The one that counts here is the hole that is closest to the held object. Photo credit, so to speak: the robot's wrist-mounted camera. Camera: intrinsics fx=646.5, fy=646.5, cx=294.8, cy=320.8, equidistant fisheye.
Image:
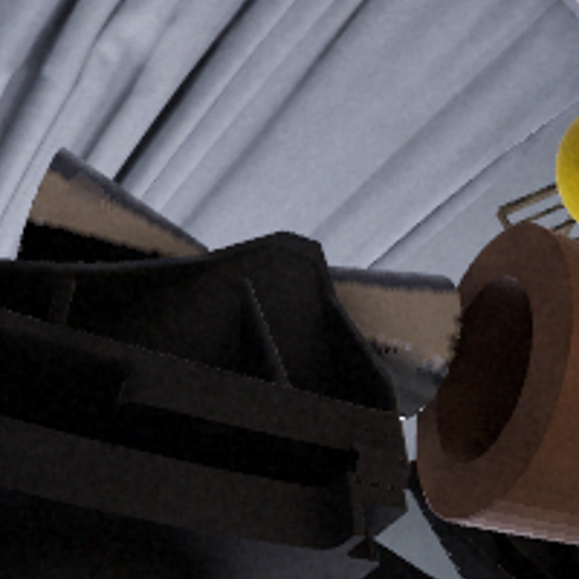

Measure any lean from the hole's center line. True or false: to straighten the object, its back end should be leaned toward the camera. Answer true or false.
false

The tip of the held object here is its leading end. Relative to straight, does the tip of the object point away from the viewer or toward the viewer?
away

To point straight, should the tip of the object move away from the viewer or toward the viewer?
toward

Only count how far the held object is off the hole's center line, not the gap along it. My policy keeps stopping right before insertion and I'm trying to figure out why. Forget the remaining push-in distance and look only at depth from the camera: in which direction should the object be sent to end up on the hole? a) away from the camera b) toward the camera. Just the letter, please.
b

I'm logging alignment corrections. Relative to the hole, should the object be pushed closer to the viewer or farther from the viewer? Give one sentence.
It should be pushed closer to the viewer.

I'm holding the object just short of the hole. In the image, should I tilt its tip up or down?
Up

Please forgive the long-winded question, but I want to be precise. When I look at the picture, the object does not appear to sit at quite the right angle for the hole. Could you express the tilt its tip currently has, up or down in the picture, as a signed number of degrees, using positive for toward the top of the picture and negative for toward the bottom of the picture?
-2°

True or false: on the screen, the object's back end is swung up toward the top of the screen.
True
